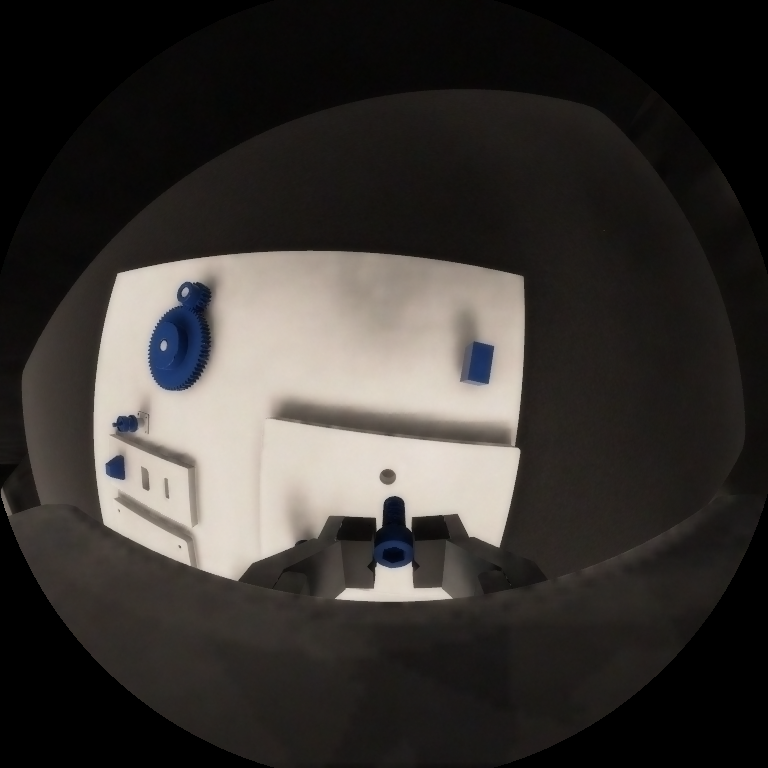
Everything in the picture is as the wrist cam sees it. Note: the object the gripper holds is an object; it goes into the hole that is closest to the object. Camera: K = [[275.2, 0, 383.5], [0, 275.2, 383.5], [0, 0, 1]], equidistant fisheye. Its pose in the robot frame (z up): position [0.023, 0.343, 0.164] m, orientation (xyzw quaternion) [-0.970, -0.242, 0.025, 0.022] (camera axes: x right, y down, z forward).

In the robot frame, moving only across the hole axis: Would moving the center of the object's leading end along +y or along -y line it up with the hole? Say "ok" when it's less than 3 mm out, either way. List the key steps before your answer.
Move right ≈ -3.4 mm, along [0.90, 0.44, 0.00]
Move farther from the camera ≈ 2.8 mm, along [0.44, -0.90, 0.00]
y: -3.4 × 0.44 + 2.8 × -0.9 = -4.0 mm
=> -y

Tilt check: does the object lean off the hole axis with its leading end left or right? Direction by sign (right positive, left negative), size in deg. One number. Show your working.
Leading end at (394, 503)
20 mm back along its center line: (394, 537)
If it were straight, that would be at (393, 526)
The difference has a component of 0.8 px right
At about 3.17 px/mm, that's 0.8 / 3.17 = 0.3 mm
Its rear end leans asin(0.3 / 20) = 1° that way, so its leading end points left
=> -1

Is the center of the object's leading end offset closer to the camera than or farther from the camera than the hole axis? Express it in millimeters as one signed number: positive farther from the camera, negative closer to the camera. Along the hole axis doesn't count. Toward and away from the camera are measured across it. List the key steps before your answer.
Leading end at (394, 503), hole at (387, 476)
Gap along the axis ≈ 47.1 mm
Pushed straight in, it lands at (394, 472)
Its miss has a component of 4.9 px closer to the camera
Scale that way ≈ 1.73 px/mm
Offset = 4.9 / 1.73 = 2.8 mm
=> -2.8

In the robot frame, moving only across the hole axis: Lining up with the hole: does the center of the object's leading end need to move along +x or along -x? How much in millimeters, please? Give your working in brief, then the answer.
Move right ≈ -3.4 mm, along [0.90, 0.44, 0.00]
Move farther from the camera ≈ 2.8 mm, along [0.44, -0.90, 0.00]
x: -3.4 × 0.9 + 2.8 × 0.44 = -1.8 mm
=> -x, 1.8 mm

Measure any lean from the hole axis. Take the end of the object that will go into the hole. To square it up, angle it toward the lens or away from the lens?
Away from the lens

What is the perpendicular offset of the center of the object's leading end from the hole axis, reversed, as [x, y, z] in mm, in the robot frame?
[-1.8, -4.0, 0.0]

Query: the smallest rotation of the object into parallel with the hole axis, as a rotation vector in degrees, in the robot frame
[-11, -6, 0]

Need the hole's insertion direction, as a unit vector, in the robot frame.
[0.00, 0.00, -1.00]
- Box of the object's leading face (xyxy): [383, 495, 404, 512]
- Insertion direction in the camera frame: [0.04, 0.05, 1.00]
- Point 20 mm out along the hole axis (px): (386, 488)
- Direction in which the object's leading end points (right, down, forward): [0.03, -0.17, 0.99]
